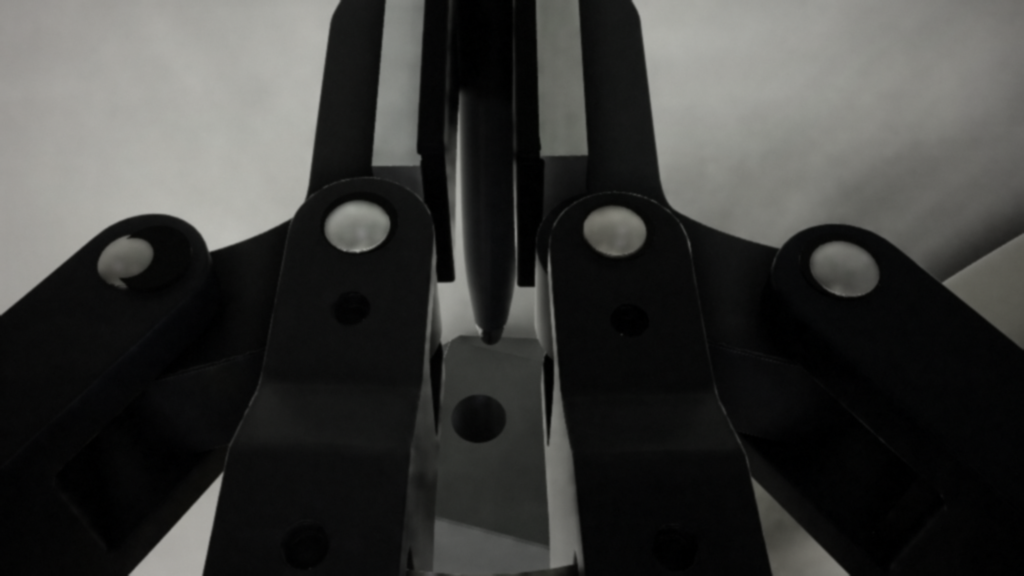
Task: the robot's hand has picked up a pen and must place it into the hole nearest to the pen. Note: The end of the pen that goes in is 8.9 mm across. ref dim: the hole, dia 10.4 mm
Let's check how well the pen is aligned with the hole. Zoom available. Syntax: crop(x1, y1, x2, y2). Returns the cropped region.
crop(320, 170, 630, 480)
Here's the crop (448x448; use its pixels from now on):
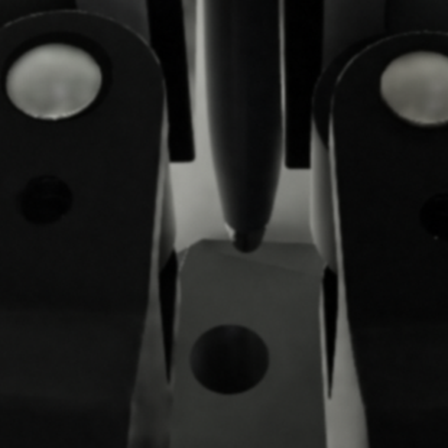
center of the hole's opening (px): [229, 358]
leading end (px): [246, 242]
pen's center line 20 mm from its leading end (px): [247, 145]
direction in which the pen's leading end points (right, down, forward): [-0.02, 0.58, 0.82]
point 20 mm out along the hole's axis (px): [227, 276]
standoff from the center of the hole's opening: 21 mm
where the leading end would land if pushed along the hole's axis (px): [247, 330]
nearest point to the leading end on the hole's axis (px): [227, 272]

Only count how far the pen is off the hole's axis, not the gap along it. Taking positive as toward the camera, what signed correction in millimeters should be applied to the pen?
+4 mm

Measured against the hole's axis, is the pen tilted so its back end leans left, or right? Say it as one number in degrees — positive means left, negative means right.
-1

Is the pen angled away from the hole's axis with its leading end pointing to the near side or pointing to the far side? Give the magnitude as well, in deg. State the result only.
far side, 1°

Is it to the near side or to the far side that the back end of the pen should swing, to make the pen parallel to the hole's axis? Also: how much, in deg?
far side, 1°
